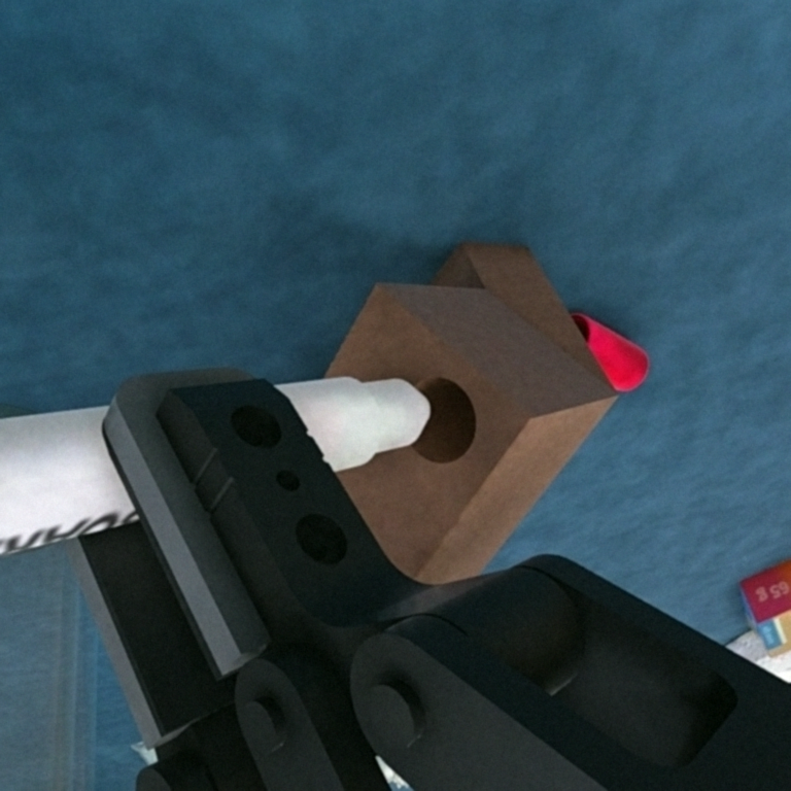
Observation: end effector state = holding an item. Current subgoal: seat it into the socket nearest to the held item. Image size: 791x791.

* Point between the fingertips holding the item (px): (170, 477)
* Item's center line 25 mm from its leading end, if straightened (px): (337, 423)
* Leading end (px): (418, 408)
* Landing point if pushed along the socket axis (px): (424, 407)
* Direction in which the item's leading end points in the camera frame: [0.67, -0.11, 0.73]
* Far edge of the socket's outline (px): (403, 427)
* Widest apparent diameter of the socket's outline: 87 px
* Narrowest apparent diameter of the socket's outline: 72 px

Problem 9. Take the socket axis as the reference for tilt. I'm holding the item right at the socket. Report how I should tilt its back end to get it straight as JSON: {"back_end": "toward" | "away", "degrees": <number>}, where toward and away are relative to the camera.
{"back_end": "toward", "degrees": 8}

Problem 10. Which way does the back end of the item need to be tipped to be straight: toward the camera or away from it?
The back end needs to be tipped toward the camera.
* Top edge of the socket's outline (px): (429, 377)
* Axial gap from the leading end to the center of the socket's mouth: 2.1 mm

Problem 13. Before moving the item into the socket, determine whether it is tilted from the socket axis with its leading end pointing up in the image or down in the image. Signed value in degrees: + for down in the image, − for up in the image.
0
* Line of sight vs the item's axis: 41 degrees
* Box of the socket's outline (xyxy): [402, 377, 476, 463]

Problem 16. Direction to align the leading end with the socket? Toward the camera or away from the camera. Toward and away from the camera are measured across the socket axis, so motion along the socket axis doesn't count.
Toward

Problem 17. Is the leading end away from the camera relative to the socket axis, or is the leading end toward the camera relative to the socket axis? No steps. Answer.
Away
